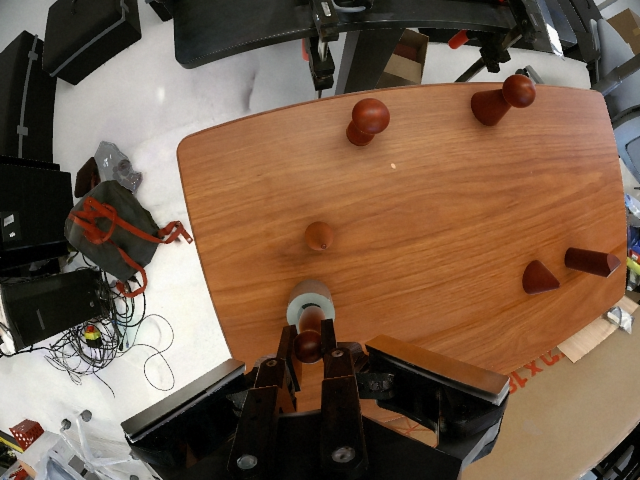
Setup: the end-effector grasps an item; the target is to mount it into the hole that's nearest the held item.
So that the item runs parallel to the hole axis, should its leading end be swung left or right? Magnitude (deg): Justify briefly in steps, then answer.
Leading end at (313, 317)
50 mm back along its center line: (310, 339)
If it were straight, that would be at (314, 347)
The difference has a component of 3.6 px left
At about 1.76 px/mm, that's 3.6 / 1.76 = 2.0 mm
Its rear end leans asin(2.0 / 50) = 2° that way, so its leading end points right
So: 2 degrees left

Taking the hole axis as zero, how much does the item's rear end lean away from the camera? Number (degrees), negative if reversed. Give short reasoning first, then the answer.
Leading end at (313, 317)
50 mm back along its center line: (310, 339)
If it were straight, that would be at (314, 347)
The difference has a component of 8.6 px closer to the camera
At about 1.54 px/mm, that's 8.6 / 1.54 = 5.6 mm
Its rear end leans asin(5.6 / 50) = 6° that way, so its leading end points farther from the camera
So: -6

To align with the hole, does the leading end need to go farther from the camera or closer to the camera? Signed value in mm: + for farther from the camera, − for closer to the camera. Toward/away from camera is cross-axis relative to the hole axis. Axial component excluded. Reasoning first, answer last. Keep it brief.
Leading end at (313, 317), hole at (310, 315)
Gap along the axis ≈ 2.7 mm
Pushed straight in, it lands at (313, 315)
Its miss has a component of 0.1 px closer to the camera
Scale that way ≈ 1.24 px/mm
Offset = 0.1 / 1.24 = 0.1 mm
So: 0.1

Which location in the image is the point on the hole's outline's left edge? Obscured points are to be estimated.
(297, 316)

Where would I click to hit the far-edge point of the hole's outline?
(311, 328)

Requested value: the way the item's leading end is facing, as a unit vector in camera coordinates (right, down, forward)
[0.01, 0.01, 1.00]

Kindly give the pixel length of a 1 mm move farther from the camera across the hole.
1.2
